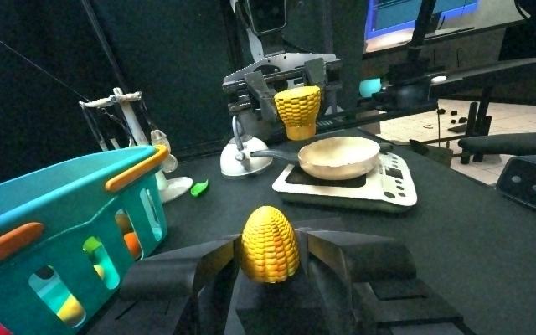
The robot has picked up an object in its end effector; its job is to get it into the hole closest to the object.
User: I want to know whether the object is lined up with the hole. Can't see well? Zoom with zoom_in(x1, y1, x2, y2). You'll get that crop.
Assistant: zoom_in(160, 125, 370, 335)
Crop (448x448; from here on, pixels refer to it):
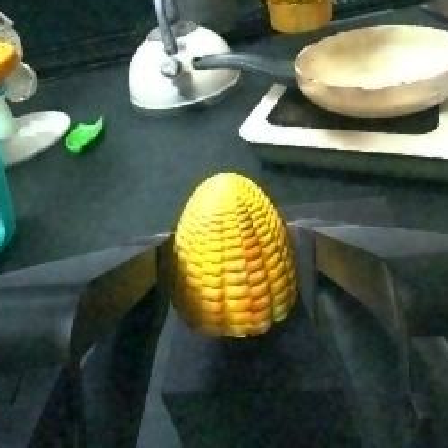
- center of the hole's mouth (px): (300, 298)
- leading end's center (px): (234, 288)
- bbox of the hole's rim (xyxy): [243, 253, 362, 357]
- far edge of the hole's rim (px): (287, 254)
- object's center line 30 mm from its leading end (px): (226, 202)
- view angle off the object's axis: 50°
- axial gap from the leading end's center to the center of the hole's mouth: 23.9 mm
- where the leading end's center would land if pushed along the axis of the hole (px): (248, 337)
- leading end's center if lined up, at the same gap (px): (291, 249)
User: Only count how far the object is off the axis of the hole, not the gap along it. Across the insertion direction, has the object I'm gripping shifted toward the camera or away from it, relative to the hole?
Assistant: It has shifted toward the camera.
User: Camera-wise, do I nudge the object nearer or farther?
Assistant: farther
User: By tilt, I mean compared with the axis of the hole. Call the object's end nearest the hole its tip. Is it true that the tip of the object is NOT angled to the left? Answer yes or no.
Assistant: no
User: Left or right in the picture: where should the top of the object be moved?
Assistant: Left
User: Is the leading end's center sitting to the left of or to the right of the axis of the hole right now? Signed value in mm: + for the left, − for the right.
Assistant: +20.9
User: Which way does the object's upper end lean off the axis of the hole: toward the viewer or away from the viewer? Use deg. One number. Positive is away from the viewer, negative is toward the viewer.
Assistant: +9
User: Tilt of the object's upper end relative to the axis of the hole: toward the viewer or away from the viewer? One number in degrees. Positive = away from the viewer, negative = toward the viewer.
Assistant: +9
